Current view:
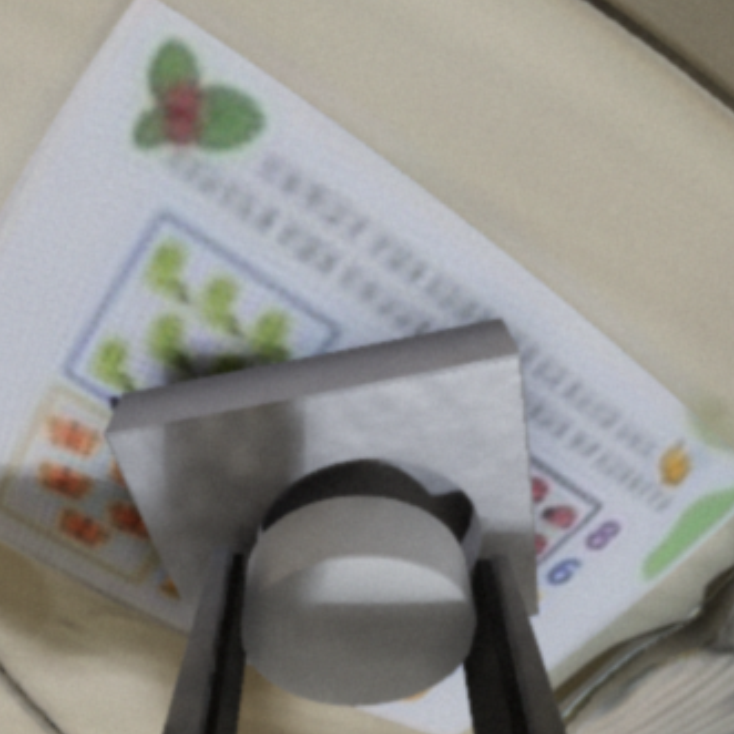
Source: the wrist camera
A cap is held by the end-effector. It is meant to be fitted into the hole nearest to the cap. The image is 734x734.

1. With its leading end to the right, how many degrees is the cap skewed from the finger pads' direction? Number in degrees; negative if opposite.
-1

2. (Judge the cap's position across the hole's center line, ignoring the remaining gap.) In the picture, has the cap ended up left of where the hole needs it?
Yes

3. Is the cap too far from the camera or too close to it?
Too far from the camera, by 5 mm.

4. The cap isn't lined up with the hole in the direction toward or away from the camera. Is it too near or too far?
Too far

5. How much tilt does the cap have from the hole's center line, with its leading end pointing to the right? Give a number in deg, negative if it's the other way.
1

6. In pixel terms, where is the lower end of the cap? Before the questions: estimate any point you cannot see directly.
(356, 580)

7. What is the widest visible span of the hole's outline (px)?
225

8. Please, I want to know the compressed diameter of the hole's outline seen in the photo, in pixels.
163

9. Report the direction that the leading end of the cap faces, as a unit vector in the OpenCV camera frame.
[-0.02, -0.44, 0.90]

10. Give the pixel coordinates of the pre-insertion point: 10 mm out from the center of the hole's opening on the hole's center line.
(372, 578)

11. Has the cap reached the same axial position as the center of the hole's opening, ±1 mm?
No

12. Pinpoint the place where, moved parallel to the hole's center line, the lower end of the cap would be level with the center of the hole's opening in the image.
(355, 564)

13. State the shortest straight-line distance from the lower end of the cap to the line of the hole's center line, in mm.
6
